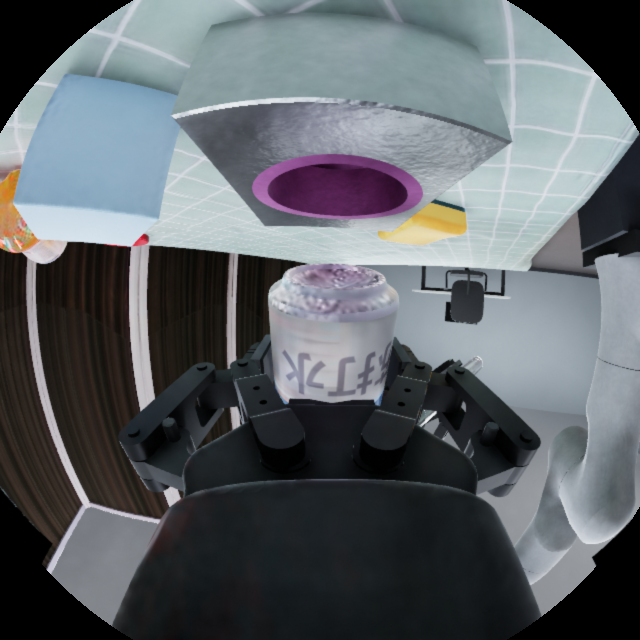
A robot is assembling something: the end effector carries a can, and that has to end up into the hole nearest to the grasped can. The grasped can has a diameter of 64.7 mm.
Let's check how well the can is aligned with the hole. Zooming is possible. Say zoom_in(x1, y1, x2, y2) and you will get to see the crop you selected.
zoom_in(130, 30, 510, 410)
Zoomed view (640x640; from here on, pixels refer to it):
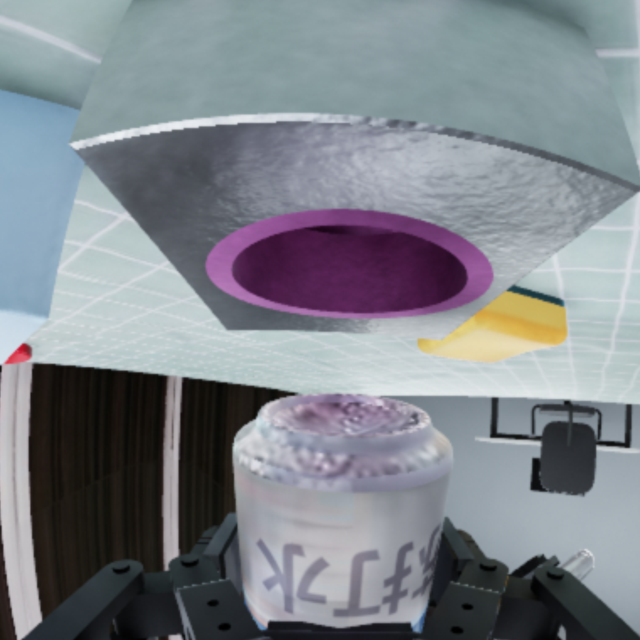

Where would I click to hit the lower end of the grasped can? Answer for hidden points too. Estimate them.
(345, 410)

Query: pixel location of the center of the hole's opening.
(349, 279)

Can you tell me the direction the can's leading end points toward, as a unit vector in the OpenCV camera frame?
[0.02, -0.91, -0.42]

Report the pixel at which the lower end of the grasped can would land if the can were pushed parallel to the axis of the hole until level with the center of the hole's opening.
(349, 284)

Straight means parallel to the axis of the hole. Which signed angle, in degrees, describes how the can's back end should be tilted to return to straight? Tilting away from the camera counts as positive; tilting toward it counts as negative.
-19°

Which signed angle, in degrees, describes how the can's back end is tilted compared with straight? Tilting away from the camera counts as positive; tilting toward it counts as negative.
+19°

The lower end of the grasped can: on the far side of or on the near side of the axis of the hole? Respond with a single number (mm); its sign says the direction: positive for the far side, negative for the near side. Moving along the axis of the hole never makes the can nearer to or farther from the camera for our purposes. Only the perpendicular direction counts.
4

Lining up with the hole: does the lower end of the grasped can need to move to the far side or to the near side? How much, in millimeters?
near side, 4 mm

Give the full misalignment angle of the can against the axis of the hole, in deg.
19°
